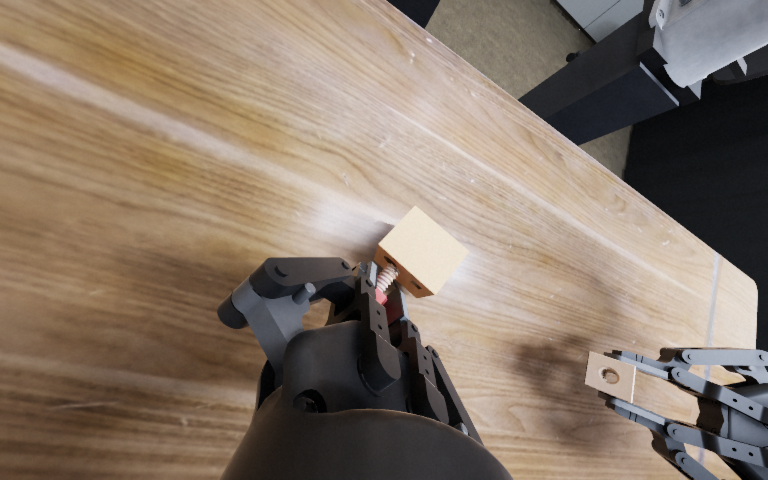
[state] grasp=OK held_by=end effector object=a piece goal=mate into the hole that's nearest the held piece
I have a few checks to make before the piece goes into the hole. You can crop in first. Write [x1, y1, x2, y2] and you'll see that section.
[330, 220, 430, 320]
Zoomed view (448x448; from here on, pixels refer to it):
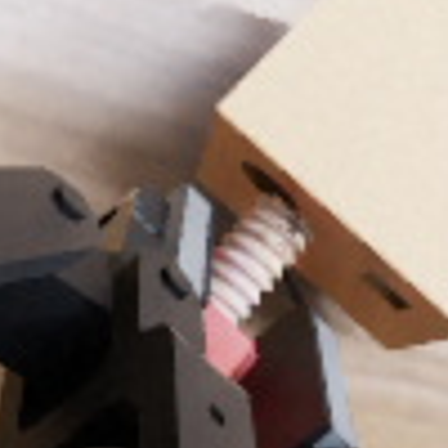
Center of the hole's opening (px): (269, 187)
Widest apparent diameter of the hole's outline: 75 px
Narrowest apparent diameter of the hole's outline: 18 px
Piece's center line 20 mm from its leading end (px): (214, 300)
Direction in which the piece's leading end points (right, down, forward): [0.66, -0.70, 0.27]
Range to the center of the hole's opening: 18.3 cm
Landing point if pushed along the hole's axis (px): (294, 210)
